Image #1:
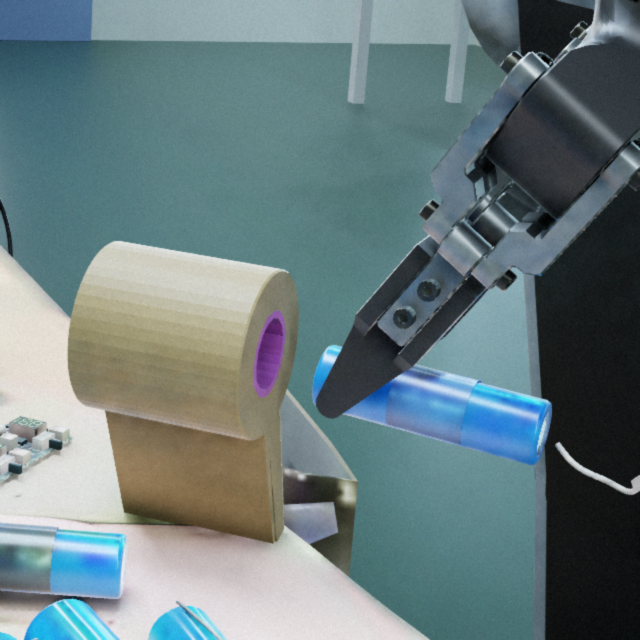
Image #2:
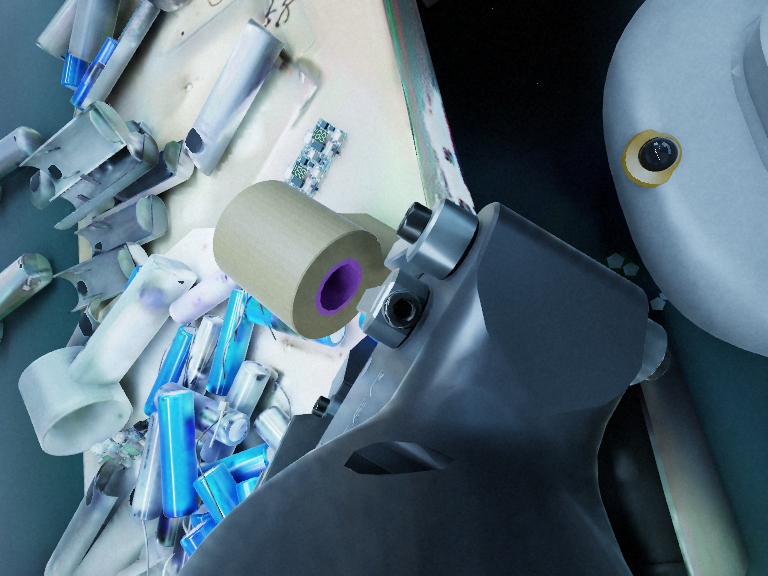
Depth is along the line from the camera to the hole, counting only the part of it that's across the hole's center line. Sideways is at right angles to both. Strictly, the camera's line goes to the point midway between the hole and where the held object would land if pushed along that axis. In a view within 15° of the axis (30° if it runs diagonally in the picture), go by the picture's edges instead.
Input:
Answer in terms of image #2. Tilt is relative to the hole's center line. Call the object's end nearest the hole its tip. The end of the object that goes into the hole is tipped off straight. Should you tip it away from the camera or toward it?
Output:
away

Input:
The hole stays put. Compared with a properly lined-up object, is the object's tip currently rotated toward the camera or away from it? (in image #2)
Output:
The tip is rotated 3.7° toward the camera.

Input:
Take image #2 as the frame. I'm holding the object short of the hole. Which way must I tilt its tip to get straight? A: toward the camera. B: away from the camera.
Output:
B

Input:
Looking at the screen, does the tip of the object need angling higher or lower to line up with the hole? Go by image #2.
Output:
Lower

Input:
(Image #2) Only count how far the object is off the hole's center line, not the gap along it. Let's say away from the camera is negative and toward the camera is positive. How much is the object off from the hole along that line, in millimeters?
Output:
-2.7 mm
